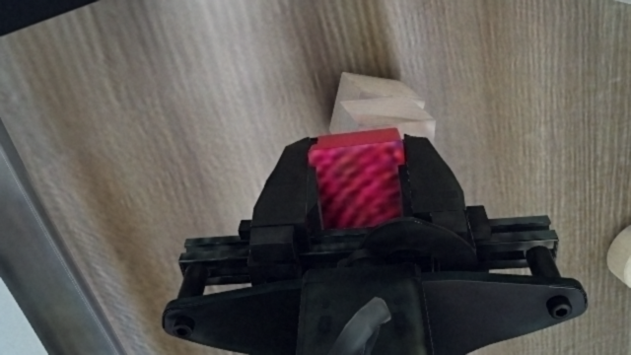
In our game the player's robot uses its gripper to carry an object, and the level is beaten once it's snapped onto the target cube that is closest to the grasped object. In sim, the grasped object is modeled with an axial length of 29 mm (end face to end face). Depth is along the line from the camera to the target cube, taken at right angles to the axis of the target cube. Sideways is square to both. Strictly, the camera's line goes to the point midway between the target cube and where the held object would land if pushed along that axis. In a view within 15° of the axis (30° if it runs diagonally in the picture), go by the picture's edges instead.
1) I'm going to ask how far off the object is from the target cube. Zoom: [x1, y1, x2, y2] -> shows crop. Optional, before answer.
[140, 25, 470, 355]
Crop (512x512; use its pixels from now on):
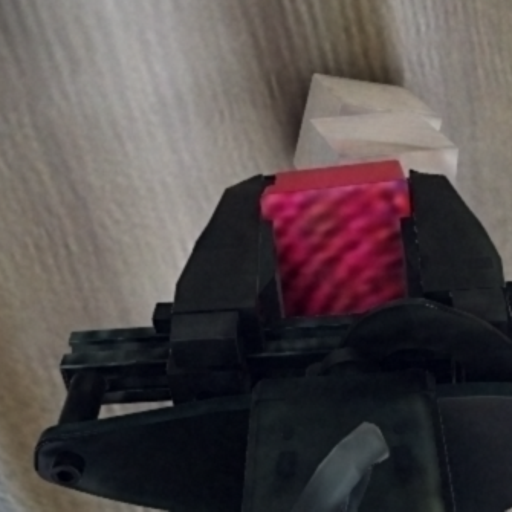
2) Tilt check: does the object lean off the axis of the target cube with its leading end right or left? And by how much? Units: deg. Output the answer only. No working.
6° right
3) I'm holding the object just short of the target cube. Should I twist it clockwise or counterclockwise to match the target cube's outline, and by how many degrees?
Clockwise, 6 degrees.
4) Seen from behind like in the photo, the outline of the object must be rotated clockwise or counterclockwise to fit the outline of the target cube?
clockwise
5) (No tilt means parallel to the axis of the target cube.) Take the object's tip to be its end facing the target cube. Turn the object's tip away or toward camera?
toward
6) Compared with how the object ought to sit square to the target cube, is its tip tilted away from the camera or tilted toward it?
Away from the camera
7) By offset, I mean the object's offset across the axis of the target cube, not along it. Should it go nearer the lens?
No
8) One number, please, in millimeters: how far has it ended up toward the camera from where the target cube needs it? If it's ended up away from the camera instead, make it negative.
+12.8 mm
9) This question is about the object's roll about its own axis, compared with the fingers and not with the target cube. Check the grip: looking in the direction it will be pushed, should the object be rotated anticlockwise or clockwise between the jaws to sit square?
It should be rotated clockwise between the jaws.
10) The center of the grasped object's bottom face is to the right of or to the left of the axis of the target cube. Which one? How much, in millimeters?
12.9 mm left
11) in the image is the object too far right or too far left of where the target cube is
too far left
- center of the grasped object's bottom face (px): (342, 228)
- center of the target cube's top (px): (397, 209)
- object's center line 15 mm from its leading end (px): (342, 244)
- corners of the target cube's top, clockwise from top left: (340, 157), (460, 147), (450, 256), (337, 269)
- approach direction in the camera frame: [-0.22, -0.43, 0.88]
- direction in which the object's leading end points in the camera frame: [0.09, -0.23, 0.97]
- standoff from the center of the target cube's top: 13.0 mm
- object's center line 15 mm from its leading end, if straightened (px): (363, 258)
